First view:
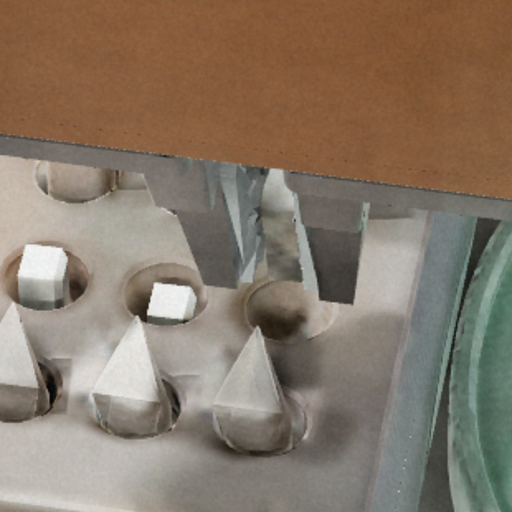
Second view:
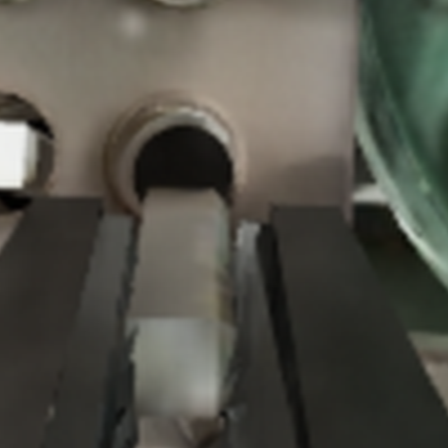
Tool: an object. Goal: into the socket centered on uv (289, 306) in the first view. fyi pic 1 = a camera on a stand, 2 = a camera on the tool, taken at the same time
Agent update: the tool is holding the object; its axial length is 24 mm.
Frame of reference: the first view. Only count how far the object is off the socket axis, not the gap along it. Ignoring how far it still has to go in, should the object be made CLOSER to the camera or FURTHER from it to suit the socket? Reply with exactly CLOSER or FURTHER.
FURTHER
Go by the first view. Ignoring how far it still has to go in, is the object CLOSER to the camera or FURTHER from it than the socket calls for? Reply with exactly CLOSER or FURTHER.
CLOSER
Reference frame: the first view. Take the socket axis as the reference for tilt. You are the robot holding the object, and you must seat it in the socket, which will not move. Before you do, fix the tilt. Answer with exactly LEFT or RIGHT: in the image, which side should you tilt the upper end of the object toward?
RIGHT
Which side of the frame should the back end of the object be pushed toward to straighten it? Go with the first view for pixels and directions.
Right
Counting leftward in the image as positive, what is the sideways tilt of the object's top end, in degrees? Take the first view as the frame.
2.2°
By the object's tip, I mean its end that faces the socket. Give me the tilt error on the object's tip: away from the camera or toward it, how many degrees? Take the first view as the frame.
Away from the camera, 19.8°
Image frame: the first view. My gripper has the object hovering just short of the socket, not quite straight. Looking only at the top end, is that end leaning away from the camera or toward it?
Toward the camera.
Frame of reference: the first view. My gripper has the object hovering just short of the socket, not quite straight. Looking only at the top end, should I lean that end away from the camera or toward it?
Away from the camera.
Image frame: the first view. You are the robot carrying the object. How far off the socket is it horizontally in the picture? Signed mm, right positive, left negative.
+1 mm
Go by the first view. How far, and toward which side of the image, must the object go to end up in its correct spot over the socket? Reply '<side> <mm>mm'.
left 1mm
